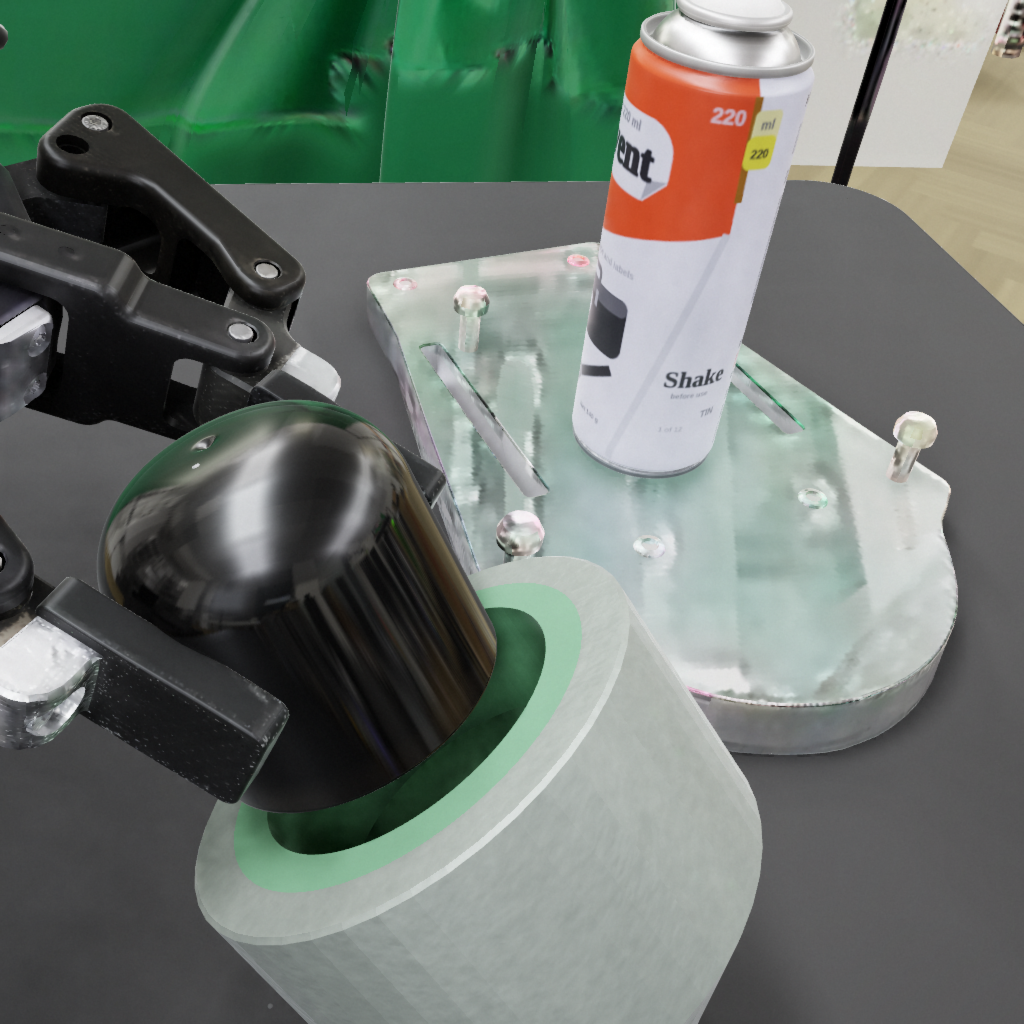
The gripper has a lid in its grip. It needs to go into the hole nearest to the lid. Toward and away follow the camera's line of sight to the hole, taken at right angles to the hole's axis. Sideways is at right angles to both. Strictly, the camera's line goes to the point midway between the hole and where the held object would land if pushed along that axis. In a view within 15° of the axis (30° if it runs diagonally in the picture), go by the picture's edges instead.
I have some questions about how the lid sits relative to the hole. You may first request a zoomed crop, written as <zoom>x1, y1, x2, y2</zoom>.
<zoom>80, 330, 660, 910</zoom>
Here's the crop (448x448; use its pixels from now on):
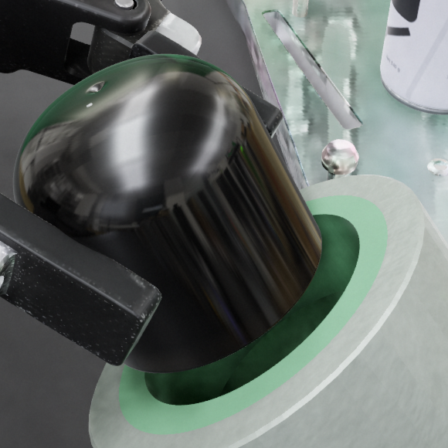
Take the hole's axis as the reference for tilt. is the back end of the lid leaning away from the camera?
no
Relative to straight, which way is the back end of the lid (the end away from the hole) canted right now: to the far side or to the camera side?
Camera side
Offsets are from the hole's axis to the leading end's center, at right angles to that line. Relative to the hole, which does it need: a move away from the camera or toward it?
toward
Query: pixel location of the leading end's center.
(214, 279)
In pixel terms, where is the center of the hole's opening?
(250, 300)
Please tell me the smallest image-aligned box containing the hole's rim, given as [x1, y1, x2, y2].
[144, 214, 358, 404]
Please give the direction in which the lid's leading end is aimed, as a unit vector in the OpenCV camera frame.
[0.36, 0.79, 0.49]
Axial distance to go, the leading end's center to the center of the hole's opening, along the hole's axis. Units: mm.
7 mm
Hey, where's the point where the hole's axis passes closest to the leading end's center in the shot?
(233, 279)
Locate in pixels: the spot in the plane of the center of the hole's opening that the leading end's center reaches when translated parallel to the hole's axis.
(230, 299)
